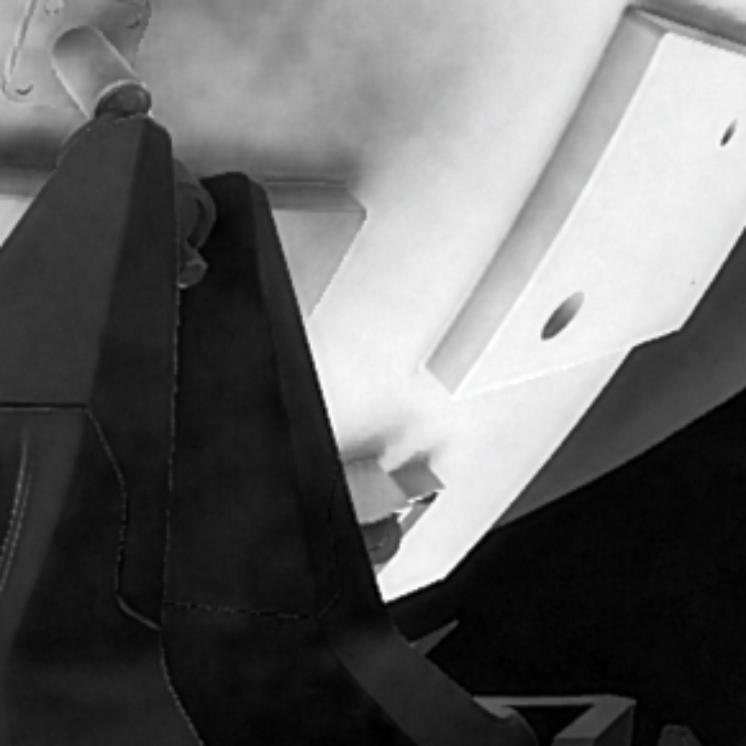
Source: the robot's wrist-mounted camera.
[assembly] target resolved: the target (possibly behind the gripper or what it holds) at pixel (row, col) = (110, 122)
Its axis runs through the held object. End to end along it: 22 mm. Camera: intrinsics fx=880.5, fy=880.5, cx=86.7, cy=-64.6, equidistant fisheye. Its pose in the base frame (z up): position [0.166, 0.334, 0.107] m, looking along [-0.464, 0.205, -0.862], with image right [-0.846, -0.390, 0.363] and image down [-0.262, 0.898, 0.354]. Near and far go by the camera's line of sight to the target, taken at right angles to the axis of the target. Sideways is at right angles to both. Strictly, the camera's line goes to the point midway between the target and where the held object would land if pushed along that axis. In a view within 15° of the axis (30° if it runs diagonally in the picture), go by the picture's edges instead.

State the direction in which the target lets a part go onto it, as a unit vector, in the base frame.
[0.00, 0.00, -1.00]
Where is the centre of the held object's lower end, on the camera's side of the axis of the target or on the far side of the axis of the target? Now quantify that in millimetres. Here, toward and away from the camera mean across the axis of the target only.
far side, 2.5 mm
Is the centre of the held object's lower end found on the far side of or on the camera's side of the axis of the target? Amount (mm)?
far side, 2.5 mm
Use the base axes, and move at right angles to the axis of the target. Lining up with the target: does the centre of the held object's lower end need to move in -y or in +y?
-y
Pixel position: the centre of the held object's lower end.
(109, 159)
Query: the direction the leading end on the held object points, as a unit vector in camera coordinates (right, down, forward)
[-0.36, -0.35, 0.86]
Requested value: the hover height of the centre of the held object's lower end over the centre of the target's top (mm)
3.1 mm
